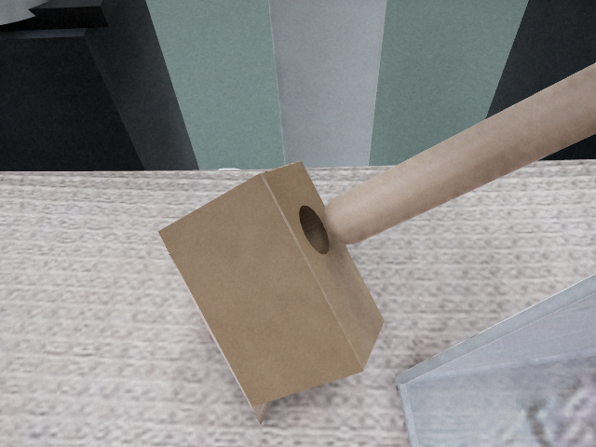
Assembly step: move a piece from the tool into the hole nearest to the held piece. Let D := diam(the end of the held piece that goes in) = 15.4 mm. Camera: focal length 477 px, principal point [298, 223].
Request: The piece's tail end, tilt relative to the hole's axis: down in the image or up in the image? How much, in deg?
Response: 0.5 degrees up

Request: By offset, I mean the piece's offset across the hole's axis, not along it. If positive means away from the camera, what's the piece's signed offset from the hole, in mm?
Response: +1.5 mm

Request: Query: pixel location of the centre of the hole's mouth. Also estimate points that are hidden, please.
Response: [314, 229]

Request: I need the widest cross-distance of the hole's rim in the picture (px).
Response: 54

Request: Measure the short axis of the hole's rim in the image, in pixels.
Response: 21

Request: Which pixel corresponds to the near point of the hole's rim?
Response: [304, 234]

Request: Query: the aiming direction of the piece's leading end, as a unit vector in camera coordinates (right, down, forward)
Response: [-0.81, 0.41, 0.43]

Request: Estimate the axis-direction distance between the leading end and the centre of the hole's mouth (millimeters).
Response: 4.8

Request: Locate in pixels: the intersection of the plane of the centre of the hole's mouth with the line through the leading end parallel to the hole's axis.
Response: [318, 233]

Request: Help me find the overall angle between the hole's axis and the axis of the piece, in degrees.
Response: 1.1
